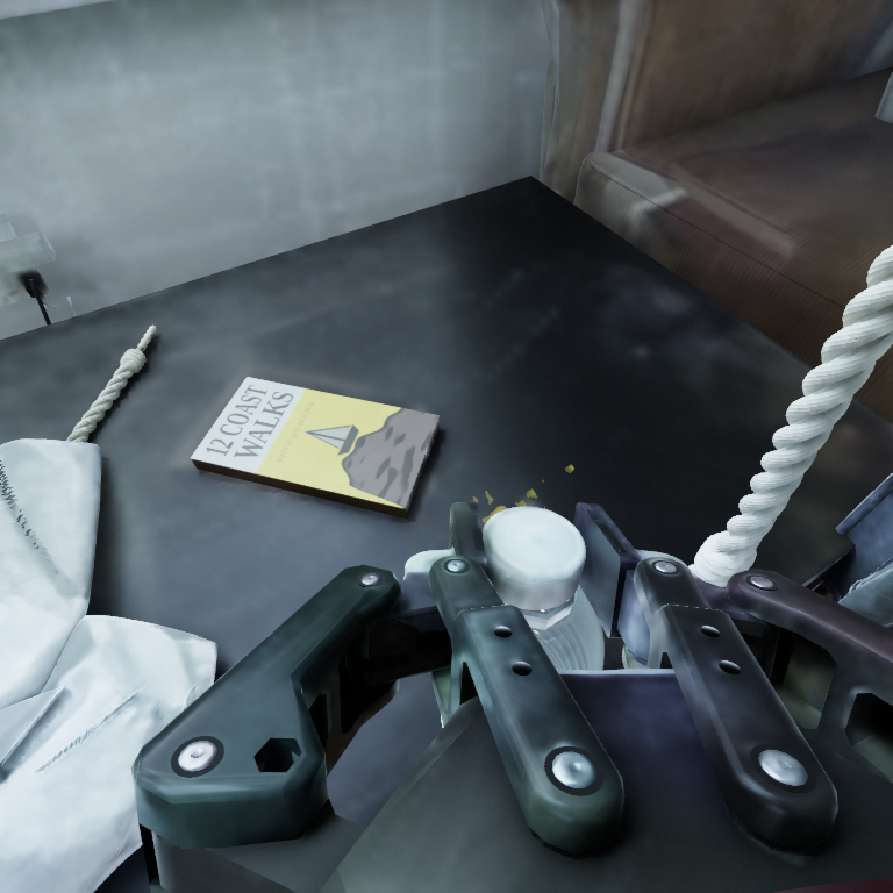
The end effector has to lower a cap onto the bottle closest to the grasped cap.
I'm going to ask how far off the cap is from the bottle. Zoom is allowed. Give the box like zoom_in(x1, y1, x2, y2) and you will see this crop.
zoom_in(450, 500, 620, 670)
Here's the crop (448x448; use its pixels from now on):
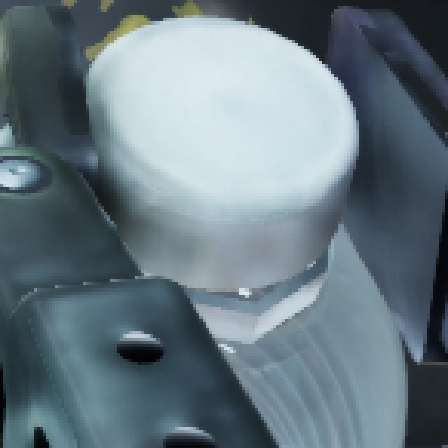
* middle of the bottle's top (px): [228, 209]
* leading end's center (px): [205, 181]
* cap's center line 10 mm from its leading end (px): [216, 117]
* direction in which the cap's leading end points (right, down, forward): [-0.03, 0.81, 0.59]
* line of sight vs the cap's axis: 42°
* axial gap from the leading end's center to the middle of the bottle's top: 4.2 mm
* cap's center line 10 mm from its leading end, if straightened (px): [215, 138]
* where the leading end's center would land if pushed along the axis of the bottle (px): [201, 198]
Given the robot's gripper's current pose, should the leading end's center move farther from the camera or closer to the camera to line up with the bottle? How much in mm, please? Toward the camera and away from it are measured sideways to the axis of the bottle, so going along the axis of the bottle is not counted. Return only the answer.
0.4 mm closer
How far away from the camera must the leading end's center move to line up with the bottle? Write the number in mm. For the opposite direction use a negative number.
-0.4
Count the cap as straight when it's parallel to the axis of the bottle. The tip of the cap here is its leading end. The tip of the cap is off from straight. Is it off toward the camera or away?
toward
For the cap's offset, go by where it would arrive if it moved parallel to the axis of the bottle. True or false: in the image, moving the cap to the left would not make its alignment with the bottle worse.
False
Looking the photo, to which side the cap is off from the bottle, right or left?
Left
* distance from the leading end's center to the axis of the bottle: 3.2 mm
